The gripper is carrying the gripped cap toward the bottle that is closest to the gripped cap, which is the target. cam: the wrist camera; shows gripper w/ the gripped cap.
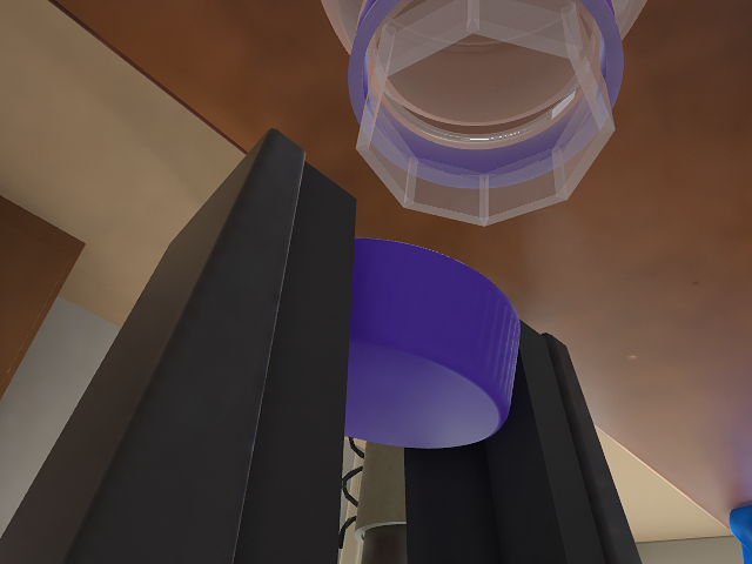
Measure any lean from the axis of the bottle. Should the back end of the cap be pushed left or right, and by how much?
Right, 5°

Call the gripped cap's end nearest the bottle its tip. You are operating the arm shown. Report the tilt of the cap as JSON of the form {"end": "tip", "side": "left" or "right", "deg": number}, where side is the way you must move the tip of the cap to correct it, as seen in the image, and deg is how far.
{"end": "tip", "side": "left", "deg": 5}

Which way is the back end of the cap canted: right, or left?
It's canted left.

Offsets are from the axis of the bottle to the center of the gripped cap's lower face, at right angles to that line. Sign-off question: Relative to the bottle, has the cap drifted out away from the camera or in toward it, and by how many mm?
Out away from the camera, 21.6 mm

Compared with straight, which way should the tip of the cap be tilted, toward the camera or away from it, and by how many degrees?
Away from the camera, 3°

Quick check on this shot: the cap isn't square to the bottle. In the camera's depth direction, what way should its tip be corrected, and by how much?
Away from the camera, 3°

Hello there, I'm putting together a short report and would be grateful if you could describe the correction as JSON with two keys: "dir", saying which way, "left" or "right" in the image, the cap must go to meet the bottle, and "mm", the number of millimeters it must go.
{"dir": "right", "mm": 8.8}

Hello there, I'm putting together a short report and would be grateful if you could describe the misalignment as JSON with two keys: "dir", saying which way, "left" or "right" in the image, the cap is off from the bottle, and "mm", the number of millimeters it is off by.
{"dir": "left", "mm": 8.8}

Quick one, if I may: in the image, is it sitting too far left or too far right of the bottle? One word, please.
left
